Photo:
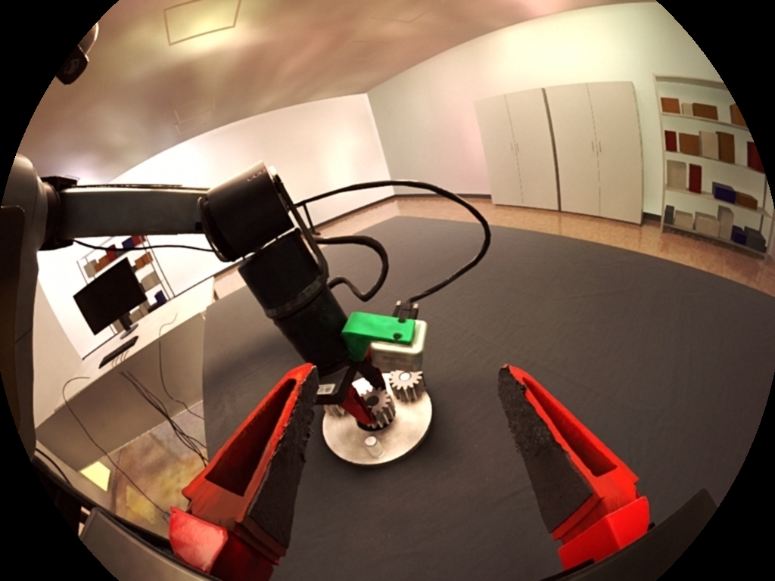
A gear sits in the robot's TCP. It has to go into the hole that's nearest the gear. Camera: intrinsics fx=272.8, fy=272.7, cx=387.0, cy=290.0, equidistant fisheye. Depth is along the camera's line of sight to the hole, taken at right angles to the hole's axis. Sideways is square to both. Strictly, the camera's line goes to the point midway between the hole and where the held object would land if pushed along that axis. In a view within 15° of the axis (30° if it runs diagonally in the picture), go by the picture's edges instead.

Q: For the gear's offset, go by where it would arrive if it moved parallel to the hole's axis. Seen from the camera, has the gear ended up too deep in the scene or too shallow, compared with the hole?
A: Too shallow

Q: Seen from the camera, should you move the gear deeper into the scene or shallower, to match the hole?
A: Deeper

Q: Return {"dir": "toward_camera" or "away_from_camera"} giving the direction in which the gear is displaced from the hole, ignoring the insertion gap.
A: {"dir": "toward_camera"}

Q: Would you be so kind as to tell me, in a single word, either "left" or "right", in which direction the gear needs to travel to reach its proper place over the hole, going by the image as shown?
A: left

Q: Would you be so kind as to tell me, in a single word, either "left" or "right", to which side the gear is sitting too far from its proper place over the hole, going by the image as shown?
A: right

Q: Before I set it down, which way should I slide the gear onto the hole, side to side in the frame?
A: Left
